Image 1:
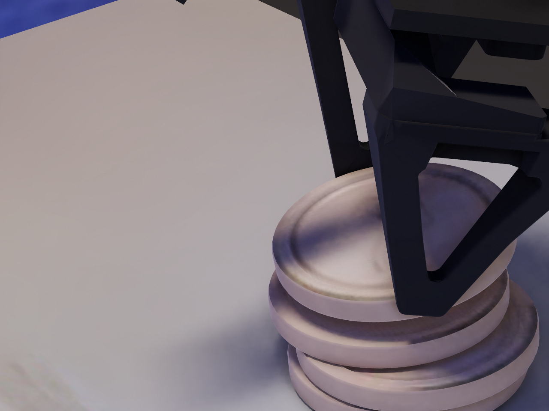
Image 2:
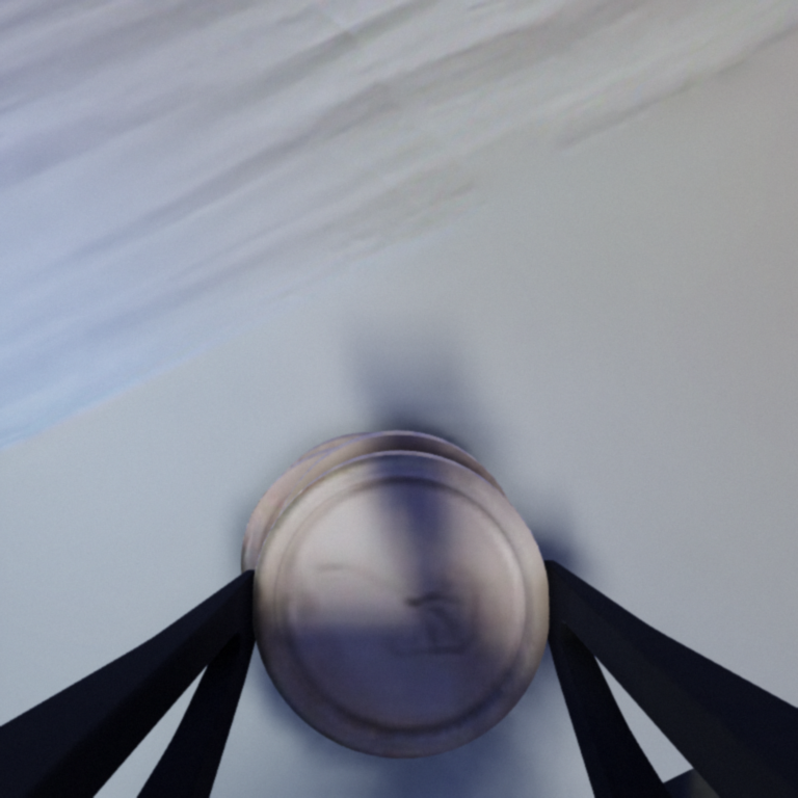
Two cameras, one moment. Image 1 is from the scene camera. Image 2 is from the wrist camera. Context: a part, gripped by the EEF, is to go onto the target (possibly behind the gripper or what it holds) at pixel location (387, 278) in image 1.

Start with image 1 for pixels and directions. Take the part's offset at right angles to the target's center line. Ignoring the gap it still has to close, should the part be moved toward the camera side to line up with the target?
Yes
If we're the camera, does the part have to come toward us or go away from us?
toward us
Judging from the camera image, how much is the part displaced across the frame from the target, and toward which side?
3.4 mm toward the right
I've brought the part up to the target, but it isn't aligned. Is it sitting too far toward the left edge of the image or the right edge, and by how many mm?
The right edge, 3.4 mm
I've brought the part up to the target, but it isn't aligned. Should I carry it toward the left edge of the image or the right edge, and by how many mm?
The left edge, 3.4 mm
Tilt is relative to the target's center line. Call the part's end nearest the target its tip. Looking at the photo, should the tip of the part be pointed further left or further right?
It should be pointed further left.
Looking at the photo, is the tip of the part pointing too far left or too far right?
It's pointing too far right.
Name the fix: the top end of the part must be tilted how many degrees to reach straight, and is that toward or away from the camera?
4 degrees away from the camera
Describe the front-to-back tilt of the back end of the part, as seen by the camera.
Leaning toward the camera
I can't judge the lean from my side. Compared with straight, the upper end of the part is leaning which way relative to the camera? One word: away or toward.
toward
